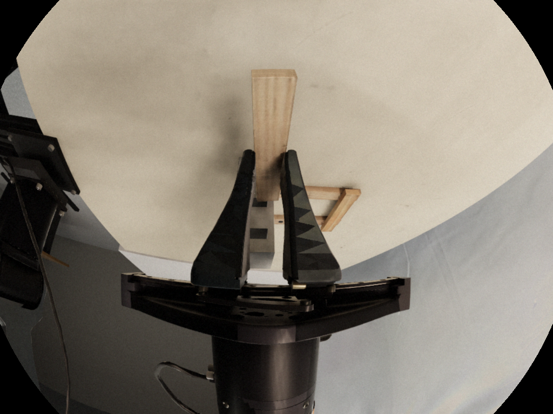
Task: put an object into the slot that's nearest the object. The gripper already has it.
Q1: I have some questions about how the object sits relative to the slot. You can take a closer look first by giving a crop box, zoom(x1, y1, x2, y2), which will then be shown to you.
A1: zoom(220, 120, 320, 220)
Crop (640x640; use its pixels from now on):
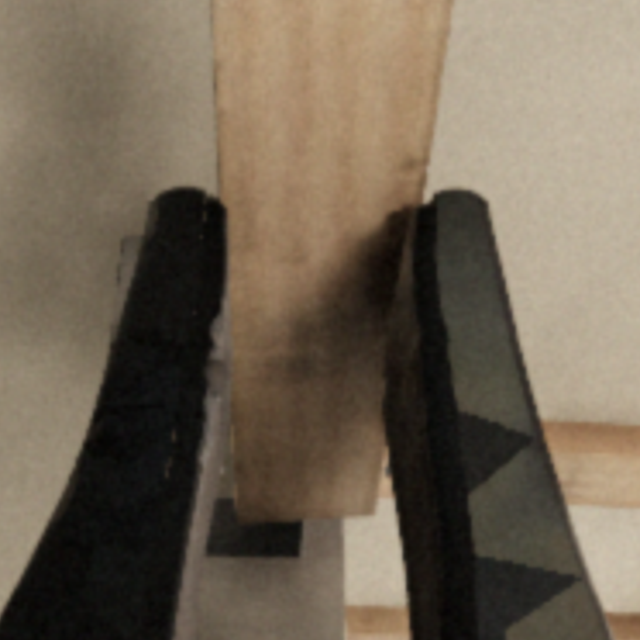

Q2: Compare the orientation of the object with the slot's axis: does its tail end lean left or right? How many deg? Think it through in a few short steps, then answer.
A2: Leading end at (304,496)
50 mm back along its center line: (315,258)
If it were straight, that would be at (330,220)
The difference has a component of 13.7 px left
At about 10.43 px/mm, that's 13.7 / 10.43 = 1.3 mm
Its tail end leans asin(1.3 / 50) = 1° that way, so its leading end points right
Answer: 1° left

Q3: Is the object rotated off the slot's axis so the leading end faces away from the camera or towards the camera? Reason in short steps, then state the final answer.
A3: Leading end at (304,496)
50 mm back along its center line: (315,258)
If it were straight, that would be at (330,220)
The difference has a component of 36.6 px towards the camera
At about 7.54 px/mm, that's 36.6 / 7.54 = 4.9 mm
Its tail end leans asin(4.9 / 50) = 6° that way, so its leading end points away from the camera
Answer: Away

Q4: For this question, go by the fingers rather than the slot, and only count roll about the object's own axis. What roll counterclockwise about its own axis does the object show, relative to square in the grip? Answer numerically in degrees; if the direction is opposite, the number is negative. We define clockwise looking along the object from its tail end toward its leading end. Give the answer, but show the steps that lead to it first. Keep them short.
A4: Across its leading end, its midline runs from (235,500) to (372,491)
Square in the fingers, that would run from (235,494) to (373,498)
So it's rolled about 6° counterclockwise
Answer: 6

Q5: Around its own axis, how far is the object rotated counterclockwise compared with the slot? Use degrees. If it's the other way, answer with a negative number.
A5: 5

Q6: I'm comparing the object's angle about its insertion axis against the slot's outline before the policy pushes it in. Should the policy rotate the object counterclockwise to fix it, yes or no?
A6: No.

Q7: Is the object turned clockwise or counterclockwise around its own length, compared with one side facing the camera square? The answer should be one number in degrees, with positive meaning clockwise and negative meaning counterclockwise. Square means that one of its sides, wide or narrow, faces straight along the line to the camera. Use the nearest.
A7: -7

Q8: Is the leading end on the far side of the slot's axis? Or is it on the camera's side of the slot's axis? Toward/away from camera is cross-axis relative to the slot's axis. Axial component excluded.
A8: Far side

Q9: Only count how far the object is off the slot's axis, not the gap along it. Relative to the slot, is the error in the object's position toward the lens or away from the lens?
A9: Away from the lens

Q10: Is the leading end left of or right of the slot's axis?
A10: Right

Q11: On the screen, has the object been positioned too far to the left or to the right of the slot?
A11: It has been positioned too far to the right.
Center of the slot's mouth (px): (231,527)
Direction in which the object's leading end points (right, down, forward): [-0.06, 0.41, 0.91]
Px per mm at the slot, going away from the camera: 6.7
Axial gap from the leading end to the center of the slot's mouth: 3.4 mm
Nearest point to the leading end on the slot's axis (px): (231,512)
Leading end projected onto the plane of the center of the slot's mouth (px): (302,510)
